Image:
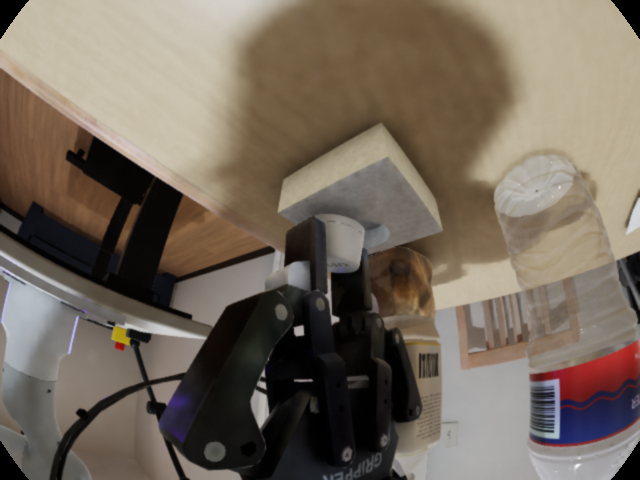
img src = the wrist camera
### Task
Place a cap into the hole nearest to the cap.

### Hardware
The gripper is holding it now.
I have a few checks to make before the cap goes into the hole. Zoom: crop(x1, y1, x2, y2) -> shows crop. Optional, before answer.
crop(240, 160, 420, 340)
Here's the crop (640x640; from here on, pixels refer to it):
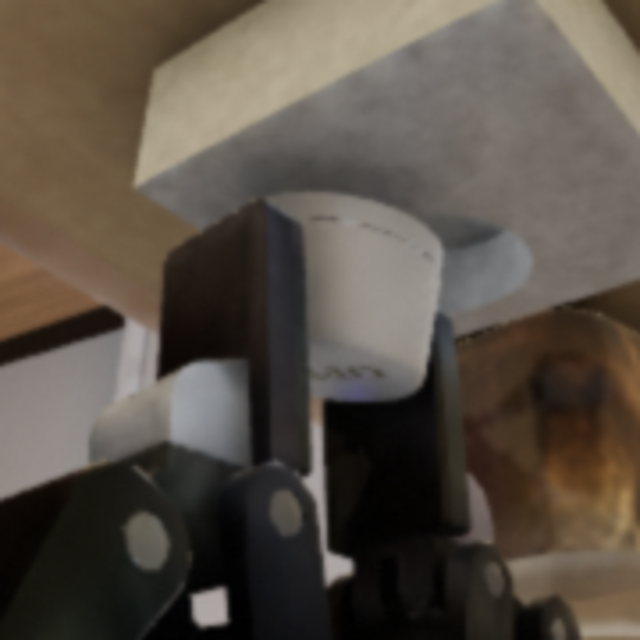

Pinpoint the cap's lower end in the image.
[340, 240]

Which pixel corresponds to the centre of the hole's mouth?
[435, 268]

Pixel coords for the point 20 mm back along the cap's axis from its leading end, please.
[319, 366]

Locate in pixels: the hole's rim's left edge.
[338, 269]

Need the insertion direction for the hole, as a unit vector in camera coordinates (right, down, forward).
[0.05, -0.87, 0.49]

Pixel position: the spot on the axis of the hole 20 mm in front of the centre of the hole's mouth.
[439, 380]

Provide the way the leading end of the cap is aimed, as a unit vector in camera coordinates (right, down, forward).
[0.17, -0.91, 0.37]

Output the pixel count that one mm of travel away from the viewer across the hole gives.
3.1

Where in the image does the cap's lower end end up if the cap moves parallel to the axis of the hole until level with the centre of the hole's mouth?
[340, 224]

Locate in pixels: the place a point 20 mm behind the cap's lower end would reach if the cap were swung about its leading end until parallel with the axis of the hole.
[337, 361]

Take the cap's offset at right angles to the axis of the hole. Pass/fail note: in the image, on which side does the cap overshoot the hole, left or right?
Left

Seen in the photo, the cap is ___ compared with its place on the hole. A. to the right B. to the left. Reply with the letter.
B

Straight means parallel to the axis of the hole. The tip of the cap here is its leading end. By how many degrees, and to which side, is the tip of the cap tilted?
8° to the right

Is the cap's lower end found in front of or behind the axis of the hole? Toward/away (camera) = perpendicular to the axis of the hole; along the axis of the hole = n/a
in front

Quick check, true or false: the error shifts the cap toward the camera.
True

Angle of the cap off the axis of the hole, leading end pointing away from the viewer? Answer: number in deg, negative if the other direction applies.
-6
